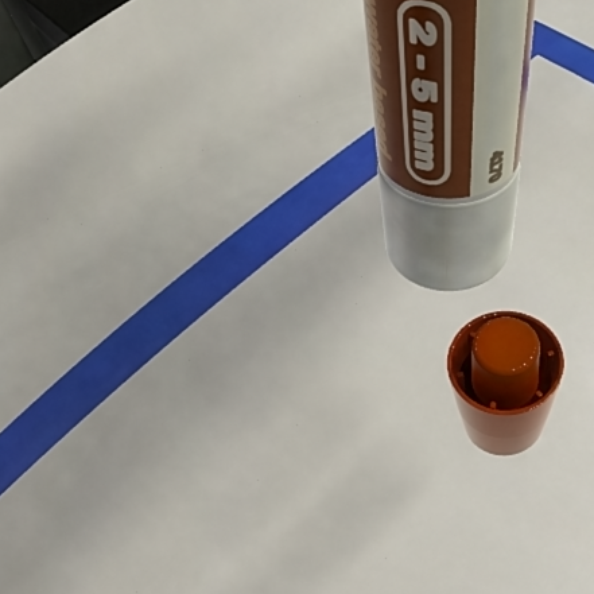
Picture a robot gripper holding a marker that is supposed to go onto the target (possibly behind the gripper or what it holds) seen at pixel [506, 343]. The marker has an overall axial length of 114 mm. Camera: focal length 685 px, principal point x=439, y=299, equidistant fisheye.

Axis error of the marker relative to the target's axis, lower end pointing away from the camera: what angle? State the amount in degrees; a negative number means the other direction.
-3
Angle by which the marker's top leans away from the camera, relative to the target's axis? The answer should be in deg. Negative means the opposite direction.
+3
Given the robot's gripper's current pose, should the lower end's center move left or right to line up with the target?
Right
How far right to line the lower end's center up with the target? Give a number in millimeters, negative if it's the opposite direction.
+7.5
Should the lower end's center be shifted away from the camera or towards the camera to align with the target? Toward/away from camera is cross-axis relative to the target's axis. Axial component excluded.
Towards
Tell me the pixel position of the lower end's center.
x=448, y=241
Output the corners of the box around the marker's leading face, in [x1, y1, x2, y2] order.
[385, 196, 511, 292]
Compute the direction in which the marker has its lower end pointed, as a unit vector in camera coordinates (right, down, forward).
[0.01, 0.59, 0.81]
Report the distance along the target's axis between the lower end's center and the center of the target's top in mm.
13.0 mm
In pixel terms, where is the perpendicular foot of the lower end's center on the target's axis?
x=507, y=294
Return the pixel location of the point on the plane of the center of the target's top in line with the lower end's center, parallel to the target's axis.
x=453, y=293
